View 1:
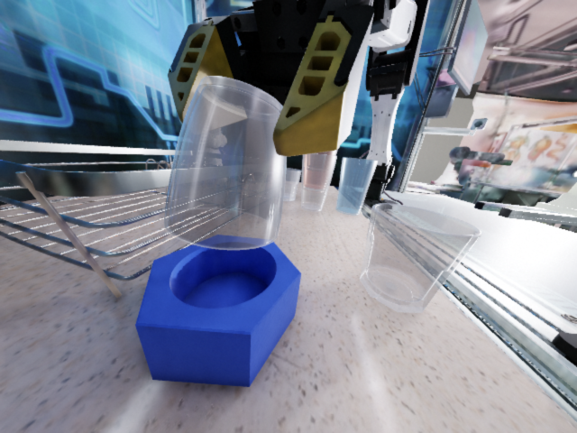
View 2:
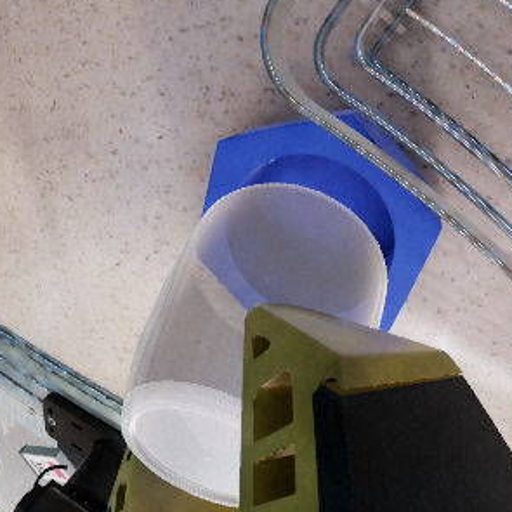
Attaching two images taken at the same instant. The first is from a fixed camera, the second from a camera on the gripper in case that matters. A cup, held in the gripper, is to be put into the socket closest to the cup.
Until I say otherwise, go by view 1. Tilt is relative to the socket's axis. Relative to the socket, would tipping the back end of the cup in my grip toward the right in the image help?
No

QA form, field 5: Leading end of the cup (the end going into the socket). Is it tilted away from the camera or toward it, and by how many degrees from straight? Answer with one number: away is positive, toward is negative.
-2°
